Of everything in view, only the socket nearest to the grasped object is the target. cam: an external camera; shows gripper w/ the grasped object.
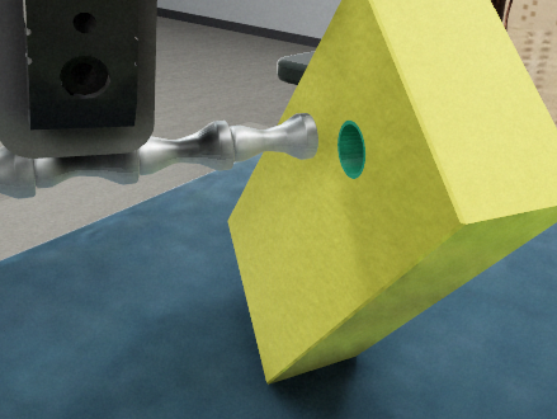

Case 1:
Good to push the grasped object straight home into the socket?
Not yet. Move the grasped object 4 mm down in the image and 5 mm closer to the camera. Then slide it straight in.
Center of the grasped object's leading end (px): [309, 135]
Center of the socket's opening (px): [351, 149]
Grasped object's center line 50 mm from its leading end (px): [31, 165]
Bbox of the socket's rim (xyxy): [339, 124, 363, 174]
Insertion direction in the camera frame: [0.83, -0.07, 0.56]
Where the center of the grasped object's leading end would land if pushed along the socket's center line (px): [338, 133]
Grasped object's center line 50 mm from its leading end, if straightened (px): [30, 158]
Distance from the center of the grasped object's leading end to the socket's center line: 7 mm
